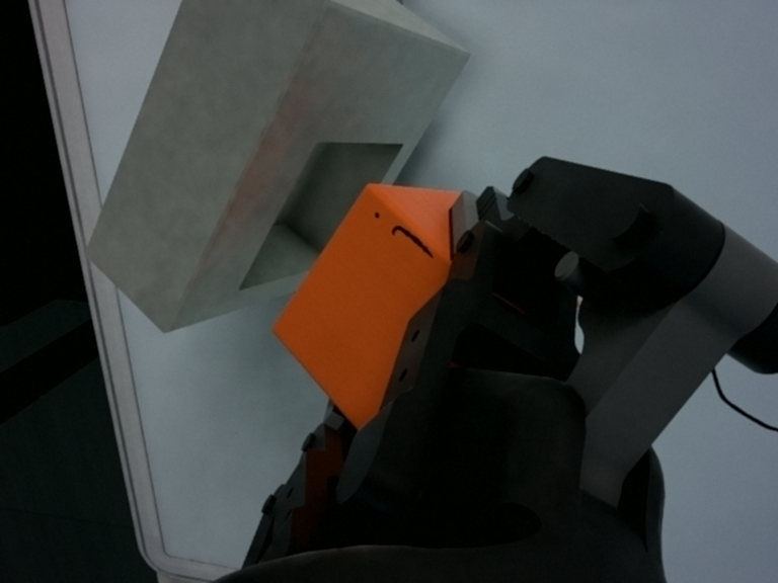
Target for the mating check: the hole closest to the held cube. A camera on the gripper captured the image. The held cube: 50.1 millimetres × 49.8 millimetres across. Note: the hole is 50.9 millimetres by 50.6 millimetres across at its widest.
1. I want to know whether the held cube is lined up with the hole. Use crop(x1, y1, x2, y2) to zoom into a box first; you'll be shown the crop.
crop(90, 0, 490, 400)
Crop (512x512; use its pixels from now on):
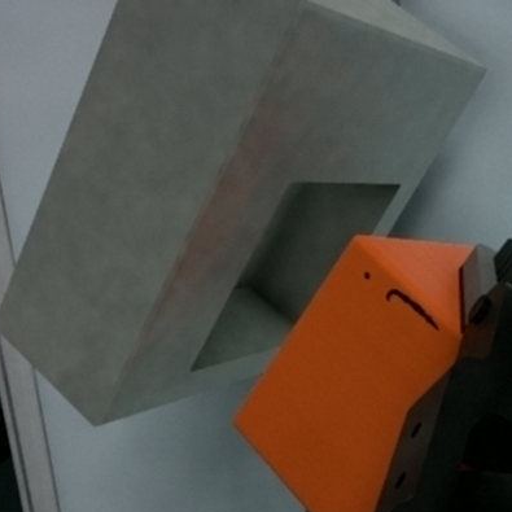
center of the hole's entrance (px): (301, 273)
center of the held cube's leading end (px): (356, 327)
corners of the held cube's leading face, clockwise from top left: (353, 231), (469, 243), (357, 395), (227, 422)
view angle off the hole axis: 67°
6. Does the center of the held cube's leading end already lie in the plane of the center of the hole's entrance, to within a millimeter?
no
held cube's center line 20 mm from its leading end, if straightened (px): (423, 384)
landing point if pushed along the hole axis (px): (286, 268)
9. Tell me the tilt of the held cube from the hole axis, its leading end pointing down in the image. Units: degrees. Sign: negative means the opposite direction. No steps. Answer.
-5
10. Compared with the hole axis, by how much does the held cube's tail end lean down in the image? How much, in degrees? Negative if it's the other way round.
5
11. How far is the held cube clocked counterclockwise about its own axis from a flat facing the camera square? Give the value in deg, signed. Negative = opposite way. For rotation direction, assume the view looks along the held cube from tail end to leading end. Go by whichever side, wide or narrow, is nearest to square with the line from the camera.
25
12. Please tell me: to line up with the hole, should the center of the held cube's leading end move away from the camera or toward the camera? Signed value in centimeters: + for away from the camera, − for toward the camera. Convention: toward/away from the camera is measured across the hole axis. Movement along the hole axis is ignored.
0.79
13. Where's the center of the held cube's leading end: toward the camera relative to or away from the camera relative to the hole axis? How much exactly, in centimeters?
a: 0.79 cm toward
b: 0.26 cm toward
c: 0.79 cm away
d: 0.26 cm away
a
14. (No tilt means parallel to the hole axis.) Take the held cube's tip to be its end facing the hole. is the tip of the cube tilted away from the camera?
yes
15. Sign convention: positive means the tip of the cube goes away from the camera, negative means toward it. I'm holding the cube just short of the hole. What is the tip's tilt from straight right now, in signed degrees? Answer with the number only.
5
